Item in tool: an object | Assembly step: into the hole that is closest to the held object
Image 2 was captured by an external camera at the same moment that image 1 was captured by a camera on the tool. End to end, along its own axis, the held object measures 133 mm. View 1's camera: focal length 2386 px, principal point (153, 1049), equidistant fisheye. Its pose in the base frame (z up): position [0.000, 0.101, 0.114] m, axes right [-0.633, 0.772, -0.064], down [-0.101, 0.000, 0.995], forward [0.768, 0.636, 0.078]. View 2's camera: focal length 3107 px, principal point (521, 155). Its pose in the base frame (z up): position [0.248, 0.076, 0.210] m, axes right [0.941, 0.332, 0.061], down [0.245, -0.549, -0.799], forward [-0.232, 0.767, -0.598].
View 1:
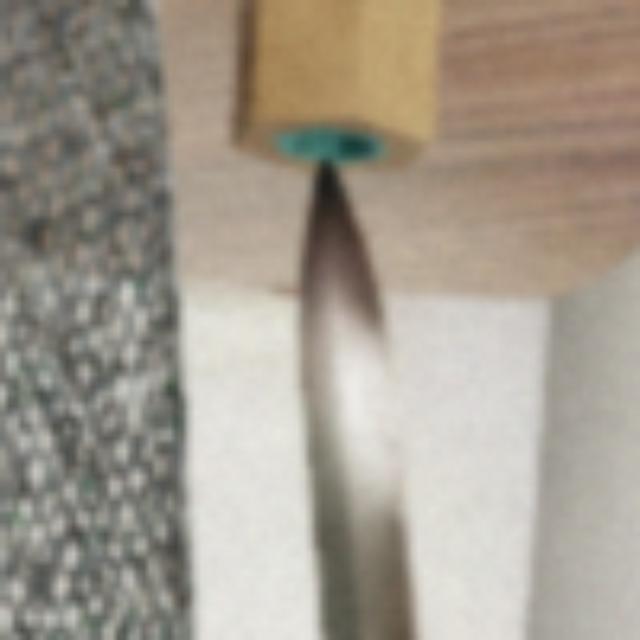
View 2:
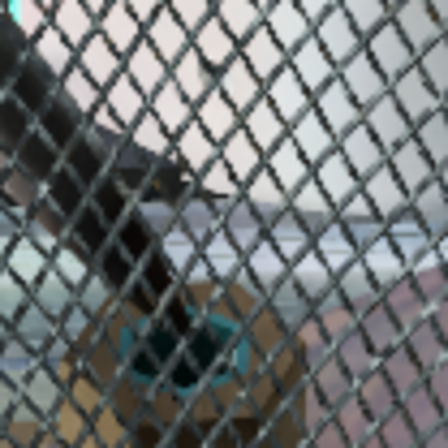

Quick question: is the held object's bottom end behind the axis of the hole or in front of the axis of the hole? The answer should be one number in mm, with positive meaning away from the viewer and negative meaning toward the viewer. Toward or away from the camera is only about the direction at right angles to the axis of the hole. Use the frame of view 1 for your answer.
0.2
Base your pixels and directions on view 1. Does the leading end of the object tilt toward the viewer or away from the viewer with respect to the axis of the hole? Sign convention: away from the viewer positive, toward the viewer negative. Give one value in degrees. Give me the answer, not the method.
28
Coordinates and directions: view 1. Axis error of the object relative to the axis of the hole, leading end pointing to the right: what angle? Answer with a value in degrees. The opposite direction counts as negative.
-6
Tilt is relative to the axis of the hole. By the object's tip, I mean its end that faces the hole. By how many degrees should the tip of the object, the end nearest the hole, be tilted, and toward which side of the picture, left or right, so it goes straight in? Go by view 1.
6° to the right
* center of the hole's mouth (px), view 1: (330, 146)
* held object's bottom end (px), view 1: (325, 163)
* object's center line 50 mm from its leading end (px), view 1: (366, 577)
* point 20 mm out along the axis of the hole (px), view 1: (319, 343)
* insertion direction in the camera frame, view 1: [0.06, -0.99, -0.08]
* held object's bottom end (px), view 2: (187, 336)
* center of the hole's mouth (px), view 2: (183, 350)
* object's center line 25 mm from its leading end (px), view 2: (27, 129)
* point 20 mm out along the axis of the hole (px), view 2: (182, 155)
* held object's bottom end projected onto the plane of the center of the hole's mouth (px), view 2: (187, 352)
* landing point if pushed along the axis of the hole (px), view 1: (326, 146)
